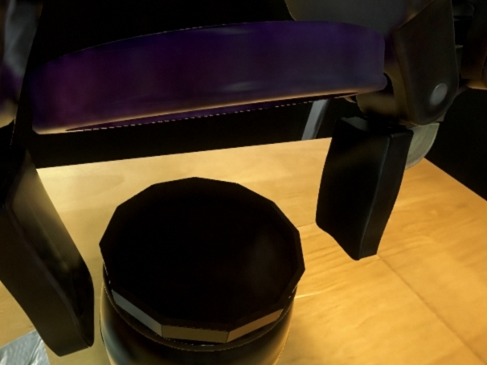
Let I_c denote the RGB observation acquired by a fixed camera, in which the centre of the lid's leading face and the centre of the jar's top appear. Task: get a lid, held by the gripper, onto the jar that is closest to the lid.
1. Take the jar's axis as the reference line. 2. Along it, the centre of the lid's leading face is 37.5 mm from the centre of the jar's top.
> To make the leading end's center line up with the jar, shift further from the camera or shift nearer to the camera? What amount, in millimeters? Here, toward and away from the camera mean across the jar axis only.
Nearer, 1.5 mm
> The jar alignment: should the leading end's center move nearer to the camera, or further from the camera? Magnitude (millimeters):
Nearer, 1.5 mm
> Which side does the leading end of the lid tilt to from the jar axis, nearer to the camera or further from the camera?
Nearer
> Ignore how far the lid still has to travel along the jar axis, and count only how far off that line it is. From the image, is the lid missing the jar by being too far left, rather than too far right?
Yes
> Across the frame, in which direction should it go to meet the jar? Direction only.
right
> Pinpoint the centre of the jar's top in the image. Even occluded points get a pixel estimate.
(207, 237)
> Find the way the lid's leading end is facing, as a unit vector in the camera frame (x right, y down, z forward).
[0.12, 0.93, 0.36]
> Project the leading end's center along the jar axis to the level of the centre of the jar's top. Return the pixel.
(201, 232)
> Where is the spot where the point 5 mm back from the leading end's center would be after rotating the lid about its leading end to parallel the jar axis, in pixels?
(216, 89)
